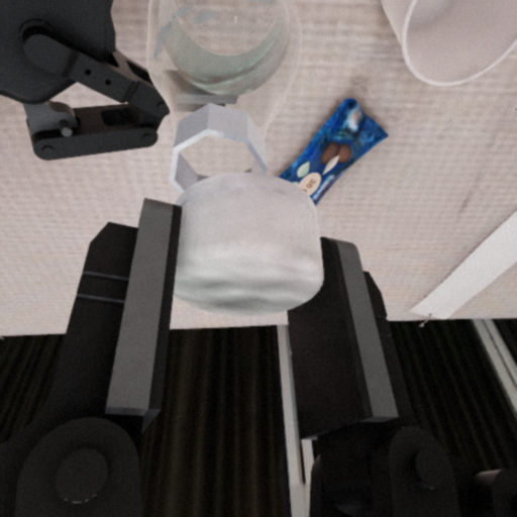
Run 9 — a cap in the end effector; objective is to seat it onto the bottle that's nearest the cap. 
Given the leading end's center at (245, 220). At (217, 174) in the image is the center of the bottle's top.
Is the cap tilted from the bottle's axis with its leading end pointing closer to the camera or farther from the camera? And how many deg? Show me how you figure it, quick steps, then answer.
If it were straight, the cap would be seen about 42° from end-on
It's seen about 55° from end-on
Its tail end leans 55 - 42 = 13° farther from the camera, so its leading end points closer to the camera
So: Closer, 13°
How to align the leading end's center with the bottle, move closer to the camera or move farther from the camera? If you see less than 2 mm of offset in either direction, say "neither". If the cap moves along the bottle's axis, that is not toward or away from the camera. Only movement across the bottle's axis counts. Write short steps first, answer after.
Leading end at (245, 220), bottle at (217, 174)
Gap along the axis ≈ 21.5 mm
Pushed straight on, it lands at (243, 164)
Its miss has a component of 10.6 px closer to the camera
Scale that way ≈ 3.24 px/mm
Offset = 10.6 / 3.24 = 3.3 mm
So: Farther
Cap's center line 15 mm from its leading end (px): (244, 281)
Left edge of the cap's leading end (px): (173, 217)
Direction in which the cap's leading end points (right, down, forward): [-0.01, -0.87, 0.49]
